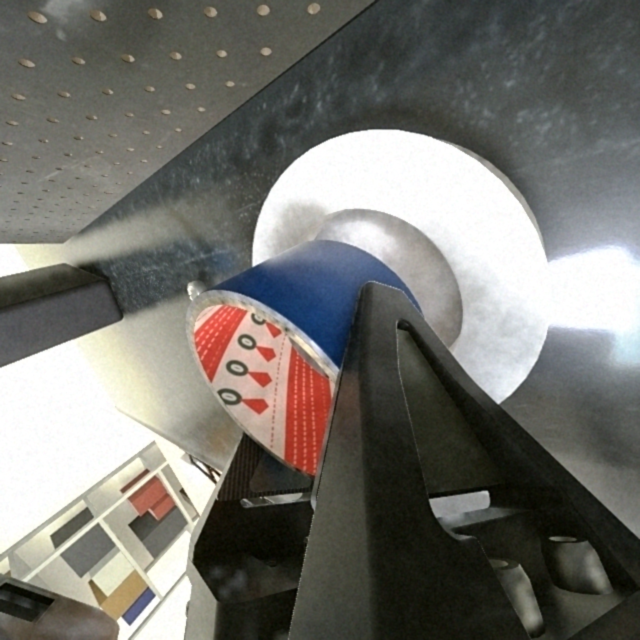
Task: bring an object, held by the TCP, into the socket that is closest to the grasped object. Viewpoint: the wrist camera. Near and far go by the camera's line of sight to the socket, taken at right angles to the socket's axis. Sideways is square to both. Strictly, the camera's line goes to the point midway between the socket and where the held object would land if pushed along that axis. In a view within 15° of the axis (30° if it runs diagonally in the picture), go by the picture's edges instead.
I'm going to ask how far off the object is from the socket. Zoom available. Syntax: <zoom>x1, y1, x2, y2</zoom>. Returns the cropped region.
<zoom>180, 170, 490, 480</zoom>
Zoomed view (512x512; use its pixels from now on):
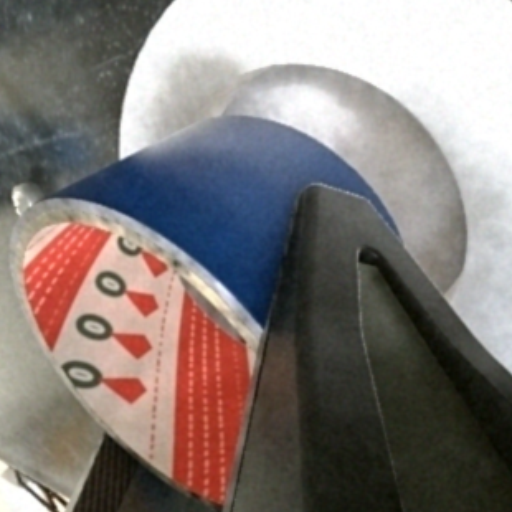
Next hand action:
Swing the object's rear end 3 deg up in the image and 4 deg closer to the camera, pivoting on its leading end. Move the object 1 mm up in the image and 13 mm closer to the camera. Then slide it straight in.
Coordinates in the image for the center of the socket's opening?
(294, 229)
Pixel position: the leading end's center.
(259, 262)
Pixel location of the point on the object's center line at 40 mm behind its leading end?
(167, 354)
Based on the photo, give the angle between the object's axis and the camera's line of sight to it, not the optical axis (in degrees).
46 deg
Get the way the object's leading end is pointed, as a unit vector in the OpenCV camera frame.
[0.56, -0.49, 0.67]
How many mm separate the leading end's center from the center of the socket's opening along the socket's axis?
6 mm
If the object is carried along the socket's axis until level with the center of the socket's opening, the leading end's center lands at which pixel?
(269, 253)
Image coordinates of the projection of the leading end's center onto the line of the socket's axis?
(284, 237)
